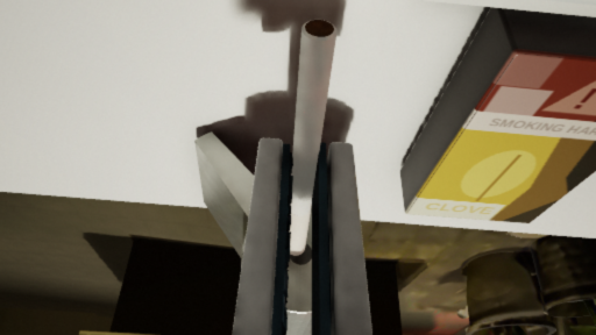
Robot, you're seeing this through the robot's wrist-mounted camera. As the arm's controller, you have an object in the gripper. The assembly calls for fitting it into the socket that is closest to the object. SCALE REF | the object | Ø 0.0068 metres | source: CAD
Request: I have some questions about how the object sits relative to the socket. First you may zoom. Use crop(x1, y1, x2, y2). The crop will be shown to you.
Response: crop(230, 170, 350, 290)
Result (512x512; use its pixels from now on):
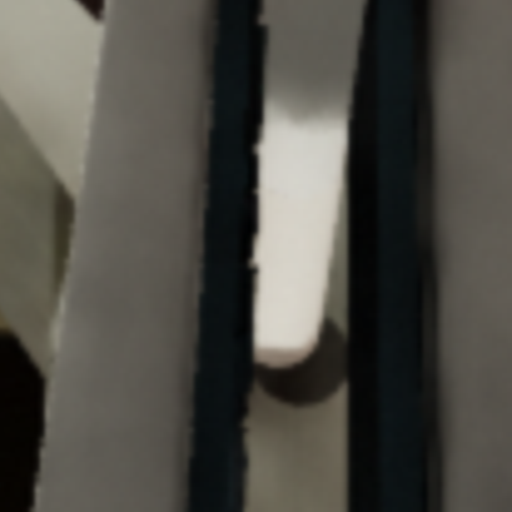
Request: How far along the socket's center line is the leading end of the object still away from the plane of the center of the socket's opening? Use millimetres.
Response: 3.5 mm
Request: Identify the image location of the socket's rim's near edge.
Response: (285, 403)
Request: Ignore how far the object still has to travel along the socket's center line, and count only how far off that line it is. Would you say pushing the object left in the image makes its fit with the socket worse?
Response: Yes
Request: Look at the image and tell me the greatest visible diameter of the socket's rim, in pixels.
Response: 104 px
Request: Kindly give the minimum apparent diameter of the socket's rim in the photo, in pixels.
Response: 97 px
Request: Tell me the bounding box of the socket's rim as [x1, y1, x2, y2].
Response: [247, 307, 350, 406]
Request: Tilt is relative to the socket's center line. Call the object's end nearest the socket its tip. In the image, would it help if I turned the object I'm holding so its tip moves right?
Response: No
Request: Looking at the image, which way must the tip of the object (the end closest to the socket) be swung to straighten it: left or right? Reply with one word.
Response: left
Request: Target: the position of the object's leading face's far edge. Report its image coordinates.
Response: (288, 296)
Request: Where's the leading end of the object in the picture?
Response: (277, 331)
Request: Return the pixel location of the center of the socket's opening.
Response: (299, 356)
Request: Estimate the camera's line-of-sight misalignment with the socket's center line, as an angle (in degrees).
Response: 22.8°
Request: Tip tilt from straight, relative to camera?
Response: 4.2° toward the camera.
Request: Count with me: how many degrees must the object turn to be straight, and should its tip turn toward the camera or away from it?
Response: 4.2 degrees, away from the camera.
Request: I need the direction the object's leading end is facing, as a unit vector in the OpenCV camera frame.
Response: [-0.06, 0.62, 0.78]
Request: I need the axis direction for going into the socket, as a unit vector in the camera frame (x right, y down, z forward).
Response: [-0.11, 0.54, 0.83]
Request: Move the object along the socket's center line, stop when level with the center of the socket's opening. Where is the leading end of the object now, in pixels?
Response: (273, 347)
